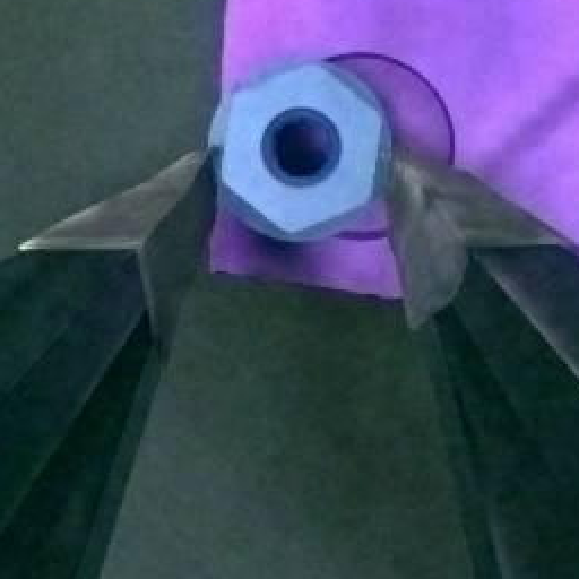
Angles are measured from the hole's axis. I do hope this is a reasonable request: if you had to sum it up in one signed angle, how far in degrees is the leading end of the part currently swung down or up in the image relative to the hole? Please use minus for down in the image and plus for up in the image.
-5°

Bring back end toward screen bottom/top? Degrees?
Toward screen bottom, 5°

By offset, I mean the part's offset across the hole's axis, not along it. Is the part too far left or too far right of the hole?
left

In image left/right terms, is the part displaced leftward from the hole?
Yes

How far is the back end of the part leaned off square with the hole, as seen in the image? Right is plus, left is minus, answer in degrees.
13°

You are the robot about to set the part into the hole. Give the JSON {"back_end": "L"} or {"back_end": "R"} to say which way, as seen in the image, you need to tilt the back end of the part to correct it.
{"back_end": "L"}

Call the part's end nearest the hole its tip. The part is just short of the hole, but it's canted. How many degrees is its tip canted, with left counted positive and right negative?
+13°
